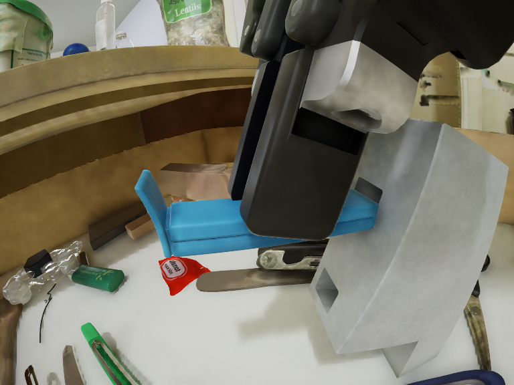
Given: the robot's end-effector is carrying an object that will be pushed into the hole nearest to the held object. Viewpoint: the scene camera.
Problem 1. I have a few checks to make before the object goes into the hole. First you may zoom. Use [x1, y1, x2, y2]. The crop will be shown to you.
[160, 30, 420, 290]
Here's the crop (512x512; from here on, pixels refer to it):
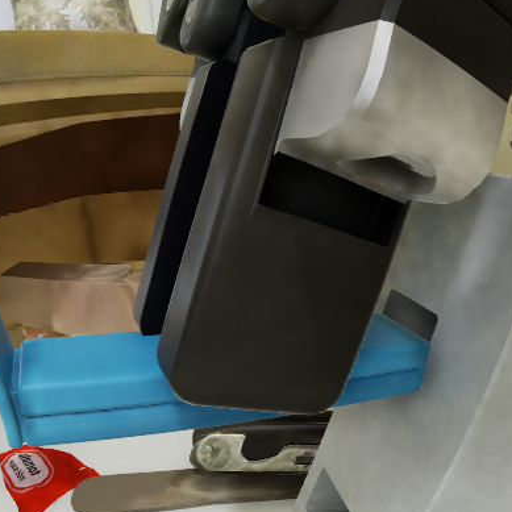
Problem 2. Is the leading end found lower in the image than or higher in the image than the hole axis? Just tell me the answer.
Lower
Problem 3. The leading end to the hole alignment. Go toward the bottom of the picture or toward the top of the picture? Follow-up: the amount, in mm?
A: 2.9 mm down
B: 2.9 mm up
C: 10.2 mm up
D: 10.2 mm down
B
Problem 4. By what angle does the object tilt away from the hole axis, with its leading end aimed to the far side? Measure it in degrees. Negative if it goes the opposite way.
+7
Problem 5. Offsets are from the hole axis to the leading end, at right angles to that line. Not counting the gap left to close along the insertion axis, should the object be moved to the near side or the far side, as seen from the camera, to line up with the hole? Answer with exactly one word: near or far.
far
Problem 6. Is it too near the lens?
Yes
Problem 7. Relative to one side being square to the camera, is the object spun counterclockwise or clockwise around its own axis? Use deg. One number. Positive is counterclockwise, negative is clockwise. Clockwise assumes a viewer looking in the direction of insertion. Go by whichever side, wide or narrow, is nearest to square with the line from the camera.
-28
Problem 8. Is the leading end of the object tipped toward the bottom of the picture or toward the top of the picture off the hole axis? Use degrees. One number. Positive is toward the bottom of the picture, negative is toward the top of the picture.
-14
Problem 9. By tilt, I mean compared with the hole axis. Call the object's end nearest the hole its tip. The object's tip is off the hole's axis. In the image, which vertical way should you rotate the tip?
Down
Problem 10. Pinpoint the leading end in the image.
(400, 350)
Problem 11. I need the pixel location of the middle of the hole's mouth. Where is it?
(402, 331)
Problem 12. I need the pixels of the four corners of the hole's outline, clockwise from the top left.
(390, 287), (439, 316), (414, 382), (371, 344)
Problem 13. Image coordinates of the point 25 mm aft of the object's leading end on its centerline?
(254, 366)
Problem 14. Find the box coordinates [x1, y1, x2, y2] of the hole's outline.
[371, 287, 439, 382]
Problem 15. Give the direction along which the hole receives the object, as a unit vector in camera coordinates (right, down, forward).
[0.97, 0.19, 0.18]
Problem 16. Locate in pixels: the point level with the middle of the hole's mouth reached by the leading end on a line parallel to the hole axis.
(412, 352)
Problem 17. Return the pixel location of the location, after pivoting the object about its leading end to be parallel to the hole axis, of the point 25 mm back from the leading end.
(250, 319)
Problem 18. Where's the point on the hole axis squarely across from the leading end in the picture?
(391, 329)
